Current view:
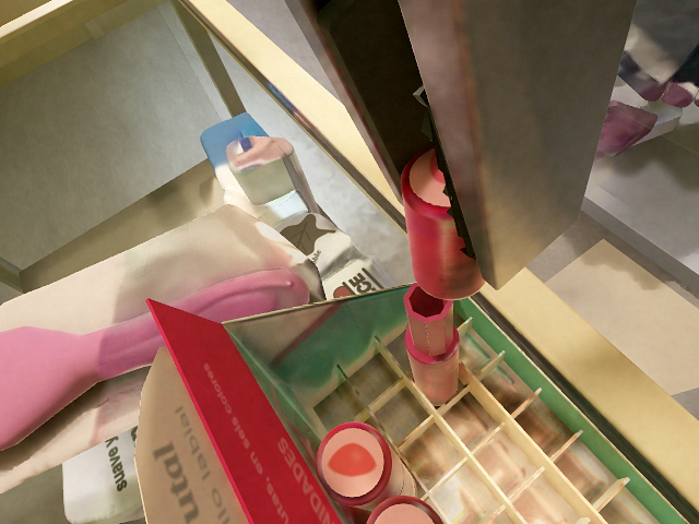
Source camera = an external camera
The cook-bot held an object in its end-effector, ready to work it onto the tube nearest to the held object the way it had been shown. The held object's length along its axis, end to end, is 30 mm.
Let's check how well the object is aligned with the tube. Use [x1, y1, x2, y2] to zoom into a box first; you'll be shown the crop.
[360, 190, 510, 340]
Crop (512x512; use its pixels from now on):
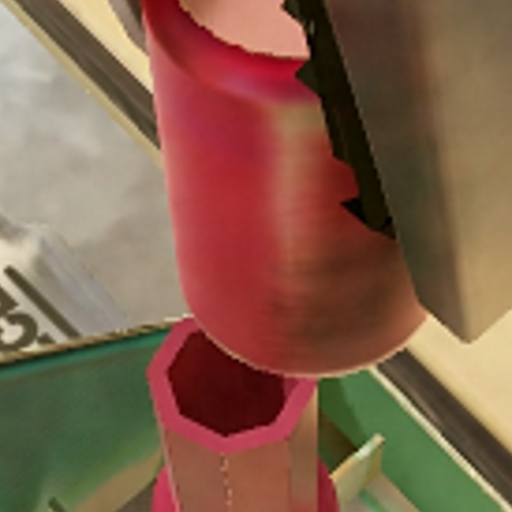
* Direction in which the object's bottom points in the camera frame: [0.19, 0.53, 0.83]
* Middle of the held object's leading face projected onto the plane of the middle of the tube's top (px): (309, 385)
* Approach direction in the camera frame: [0.20, 0.51, 0.84]
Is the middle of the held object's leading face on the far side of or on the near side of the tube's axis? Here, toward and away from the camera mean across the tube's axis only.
Near side
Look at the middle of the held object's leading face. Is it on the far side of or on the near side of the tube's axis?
Near side
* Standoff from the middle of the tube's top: 18 mm
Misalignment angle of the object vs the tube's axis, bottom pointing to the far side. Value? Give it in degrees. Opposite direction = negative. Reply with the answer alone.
-1.1
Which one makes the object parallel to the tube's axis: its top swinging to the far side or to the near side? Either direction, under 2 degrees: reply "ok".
ok
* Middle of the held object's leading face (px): (308, 265)
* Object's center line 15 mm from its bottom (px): (308, 129)
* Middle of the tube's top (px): (230, 376)
